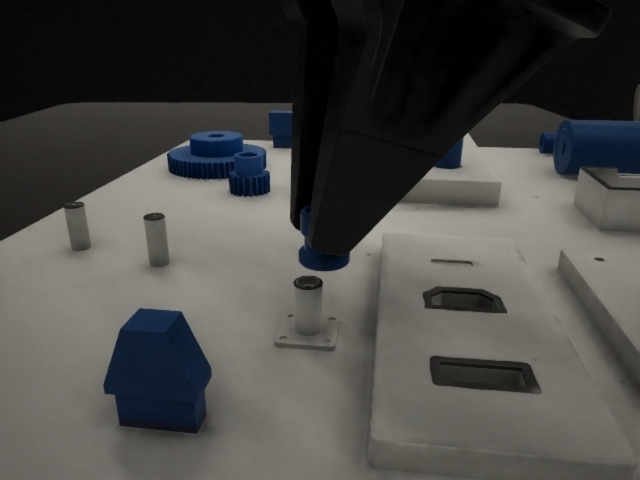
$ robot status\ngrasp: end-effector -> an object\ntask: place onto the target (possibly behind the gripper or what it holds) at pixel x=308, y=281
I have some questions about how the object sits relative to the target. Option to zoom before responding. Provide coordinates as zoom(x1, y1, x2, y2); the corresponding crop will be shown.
zoom(280, 220, 380, 320)
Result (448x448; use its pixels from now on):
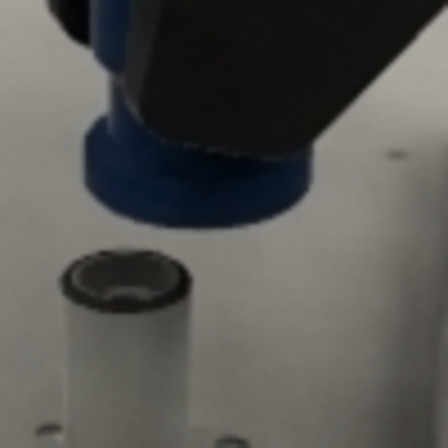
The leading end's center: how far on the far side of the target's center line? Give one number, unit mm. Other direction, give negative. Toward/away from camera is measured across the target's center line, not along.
1
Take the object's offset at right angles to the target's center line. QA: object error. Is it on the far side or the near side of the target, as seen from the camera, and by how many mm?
Far side, 1 mm
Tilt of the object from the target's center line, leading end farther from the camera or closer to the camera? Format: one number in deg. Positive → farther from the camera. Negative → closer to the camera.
0
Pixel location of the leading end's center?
(197,185)
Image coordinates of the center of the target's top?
(125,275)
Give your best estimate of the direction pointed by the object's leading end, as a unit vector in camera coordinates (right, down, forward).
[-0.01, 0.93, 0.37]
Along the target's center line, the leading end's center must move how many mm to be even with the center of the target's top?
6 mm
